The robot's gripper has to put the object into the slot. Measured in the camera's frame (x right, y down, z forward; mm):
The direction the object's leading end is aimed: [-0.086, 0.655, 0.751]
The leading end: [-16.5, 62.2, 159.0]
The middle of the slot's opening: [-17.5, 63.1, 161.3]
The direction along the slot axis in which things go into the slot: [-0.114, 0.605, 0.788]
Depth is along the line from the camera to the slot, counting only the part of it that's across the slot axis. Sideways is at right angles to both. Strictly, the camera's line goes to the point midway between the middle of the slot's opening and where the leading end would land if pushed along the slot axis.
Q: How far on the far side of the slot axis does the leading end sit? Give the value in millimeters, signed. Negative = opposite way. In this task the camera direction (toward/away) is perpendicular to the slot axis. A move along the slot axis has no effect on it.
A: -0.7
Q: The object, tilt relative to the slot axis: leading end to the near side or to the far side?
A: Near side
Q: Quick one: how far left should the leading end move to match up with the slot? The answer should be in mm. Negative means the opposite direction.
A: 0.7
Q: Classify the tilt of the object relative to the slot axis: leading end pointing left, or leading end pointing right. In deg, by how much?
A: 2° right
